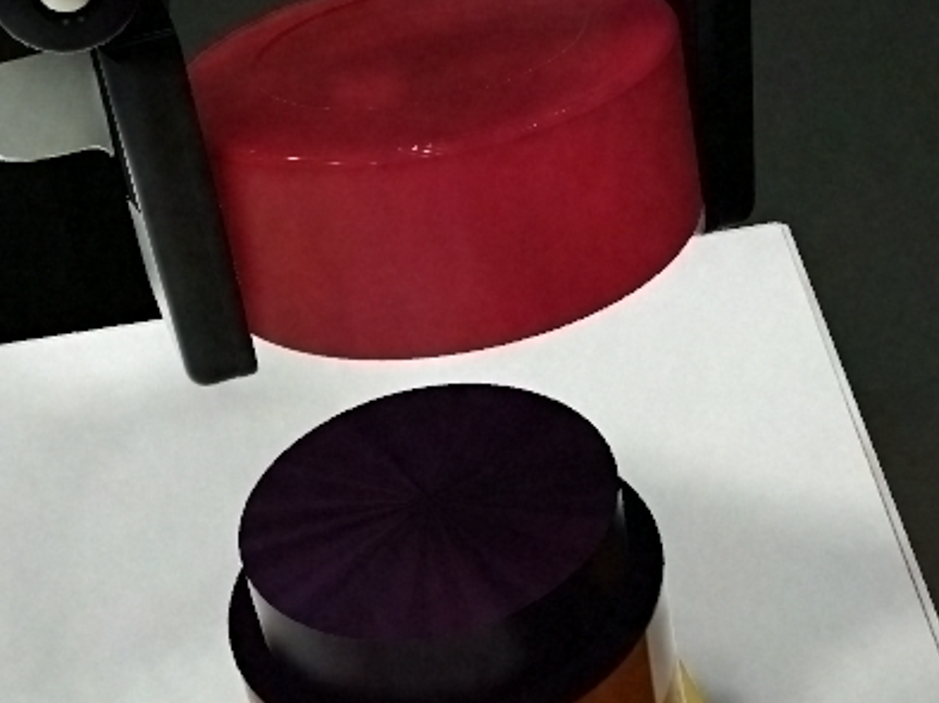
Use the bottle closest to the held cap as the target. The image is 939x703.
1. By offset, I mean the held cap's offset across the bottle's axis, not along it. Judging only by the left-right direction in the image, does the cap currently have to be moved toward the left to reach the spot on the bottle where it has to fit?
Yes
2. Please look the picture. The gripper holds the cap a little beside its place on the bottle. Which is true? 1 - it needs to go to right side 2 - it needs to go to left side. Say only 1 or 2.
2
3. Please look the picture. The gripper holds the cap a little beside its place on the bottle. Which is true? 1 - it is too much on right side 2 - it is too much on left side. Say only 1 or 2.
1
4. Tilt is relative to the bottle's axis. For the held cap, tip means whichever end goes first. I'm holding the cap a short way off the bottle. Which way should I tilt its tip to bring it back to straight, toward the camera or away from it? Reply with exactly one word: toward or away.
away
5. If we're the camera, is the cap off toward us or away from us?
away from us
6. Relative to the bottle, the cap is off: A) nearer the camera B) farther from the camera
B
